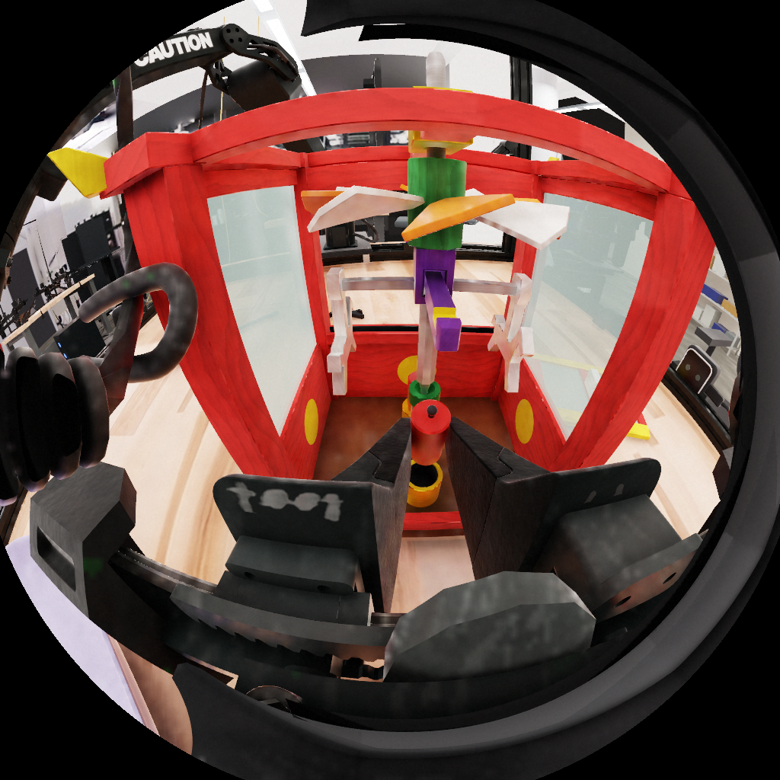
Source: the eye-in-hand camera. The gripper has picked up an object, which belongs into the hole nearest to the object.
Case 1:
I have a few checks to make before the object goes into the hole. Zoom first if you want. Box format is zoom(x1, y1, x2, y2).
zoom(340, 360, 500, 520)
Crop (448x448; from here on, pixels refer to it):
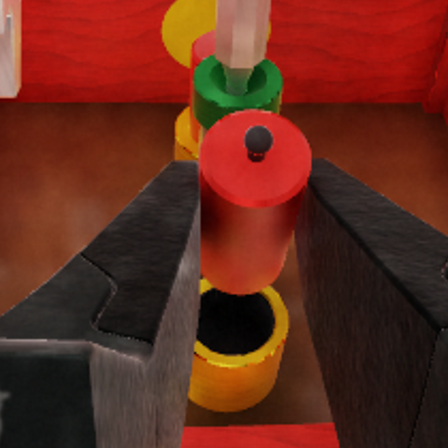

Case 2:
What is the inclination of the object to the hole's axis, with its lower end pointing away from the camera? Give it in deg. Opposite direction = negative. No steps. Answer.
14.2

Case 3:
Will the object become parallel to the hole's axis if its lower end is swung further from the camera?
no

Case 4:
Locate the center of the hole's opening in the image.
(232,317)

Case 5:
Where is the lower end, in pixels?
(240,254)

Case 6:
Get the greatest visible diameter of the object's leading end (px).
88 px

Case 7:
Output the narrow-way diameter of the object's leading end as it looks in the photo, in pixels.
81 px

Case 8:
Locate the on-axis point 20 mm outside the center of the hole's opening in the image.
(241,249)

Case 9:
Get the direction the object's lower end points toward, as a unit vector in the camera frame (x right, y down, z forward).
[0.04, 0.57, 0.82]

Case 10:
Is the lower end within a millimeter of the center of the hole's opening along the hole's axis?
no

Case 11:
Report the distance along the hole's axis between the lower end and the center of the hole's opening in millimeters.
18.9 mm

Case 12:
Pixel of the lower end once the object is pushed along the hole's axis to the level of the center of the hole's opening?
(231,318)

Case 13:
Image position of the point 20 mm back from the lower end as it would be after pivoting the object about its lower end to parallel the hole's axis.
(250,168)

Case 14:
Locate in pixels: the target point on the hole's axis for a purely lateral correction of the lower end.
(240,253)
